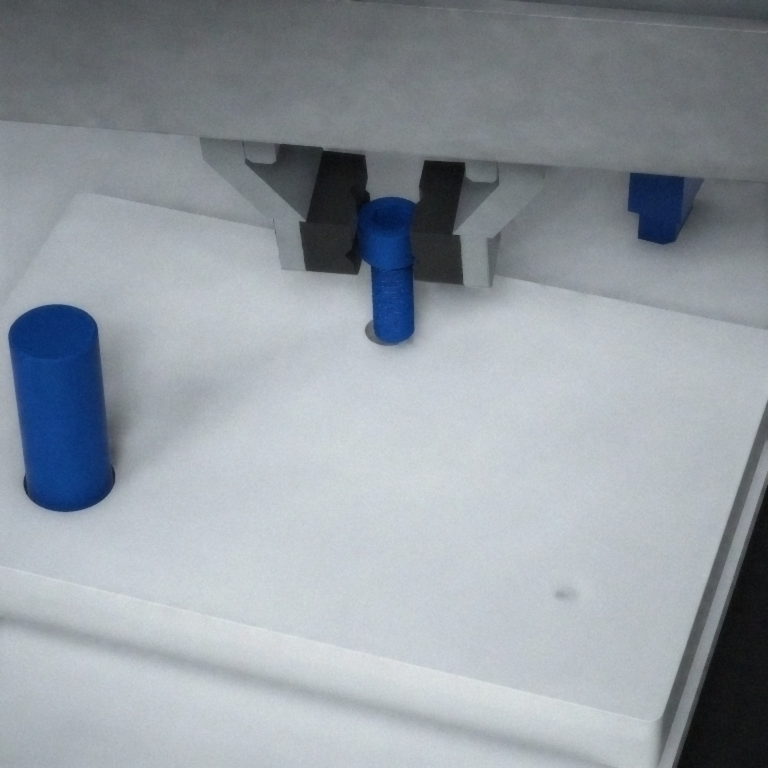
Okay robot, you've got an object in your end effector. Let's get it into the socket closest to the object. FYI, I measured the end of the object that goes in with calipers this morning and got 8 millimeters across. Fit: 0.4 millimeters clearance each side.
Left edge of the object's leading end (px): (373, 329)
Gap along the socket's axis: 2.8 mm
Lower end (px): (394, 329)
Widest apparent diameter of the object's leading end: 41 px
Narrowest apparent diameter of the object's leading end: 27 px
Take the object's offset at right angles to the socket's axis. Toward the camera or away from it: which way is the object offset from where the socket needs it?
Toward
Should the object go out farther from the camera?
Yes
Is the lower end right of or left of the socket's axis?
Right
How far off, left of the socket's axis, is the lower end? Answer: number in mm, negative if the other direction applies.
-1.1
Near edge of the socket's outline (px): (388, 345)
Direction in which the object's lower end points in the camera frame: [0.03, 0.74, 0.67]
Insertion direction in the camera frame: [0.01, 0.74, 0.67]
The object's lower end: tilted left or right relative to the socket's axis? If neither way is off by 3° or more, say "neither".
neither
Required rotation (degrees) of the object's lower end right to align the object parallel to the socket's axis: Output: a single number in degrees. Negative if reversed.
-1
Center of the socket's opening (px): (388, 329)
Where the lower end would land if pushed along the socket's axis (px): (394, 340)
